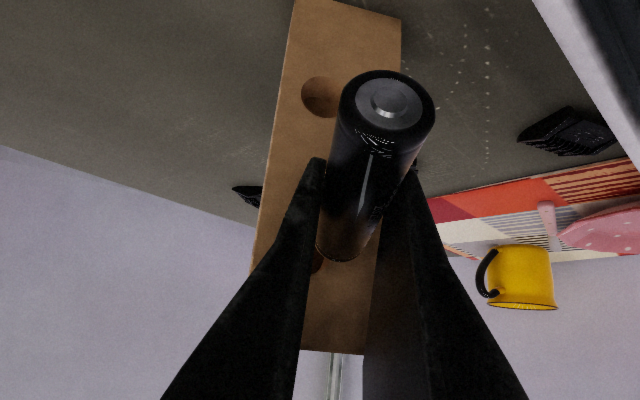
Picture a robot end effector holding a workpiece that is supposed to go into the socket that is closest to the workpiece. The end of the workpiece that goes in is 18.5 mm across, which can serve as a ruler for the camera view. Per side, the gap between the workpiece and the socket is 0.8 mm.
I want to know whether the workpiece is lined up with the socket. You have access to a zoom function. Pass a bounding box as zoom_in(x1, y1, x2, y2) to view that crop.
zoom_in(250, 80, 490, 320)
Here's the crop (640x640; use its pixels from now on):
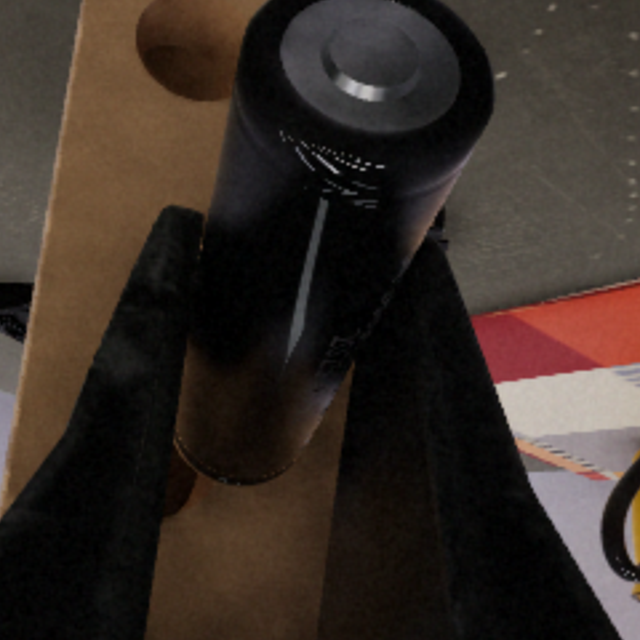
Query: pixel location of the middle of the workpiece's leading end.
[237, 422]
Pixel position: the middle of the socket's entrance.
[153, 441]
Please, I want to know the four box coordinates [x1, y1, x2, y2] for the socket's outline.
[79, 368, 225, 517]
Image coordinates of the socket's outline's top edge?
[154, 368]
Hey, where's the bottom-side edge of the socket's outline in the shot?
[152, 517]
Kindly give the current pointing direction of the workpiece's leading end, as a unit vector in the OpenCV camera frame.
[-0.09, 0.47, 0.88]
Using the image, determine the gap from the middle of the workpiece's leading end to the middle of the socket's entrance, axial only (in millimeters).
5
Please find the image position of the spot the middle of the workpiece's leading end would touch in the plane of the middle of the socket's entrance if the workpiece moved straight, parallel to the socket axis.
[228, 430]
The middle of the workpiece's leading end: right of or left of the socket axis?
right
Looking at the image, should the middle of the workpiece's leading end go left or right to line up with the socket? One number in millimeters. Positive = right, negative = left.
-10
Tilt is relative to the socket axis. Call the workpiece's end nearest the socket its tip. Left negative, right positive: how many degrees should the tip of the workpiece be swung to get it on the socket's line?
-7.7°
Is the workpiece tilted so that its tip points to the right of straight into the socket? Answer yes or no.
yes
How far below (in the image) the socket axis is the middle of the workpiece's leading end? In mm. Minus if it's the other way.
-2
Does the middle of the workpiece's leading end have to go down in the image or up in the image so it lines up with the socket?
down
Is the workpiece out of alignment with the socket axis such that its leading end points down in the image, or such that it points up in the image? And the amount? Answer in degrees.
9.7° down
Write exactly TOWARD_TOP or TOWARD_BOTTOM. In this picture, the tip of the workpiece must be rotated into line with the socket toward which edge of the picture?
TOWARD_TOP
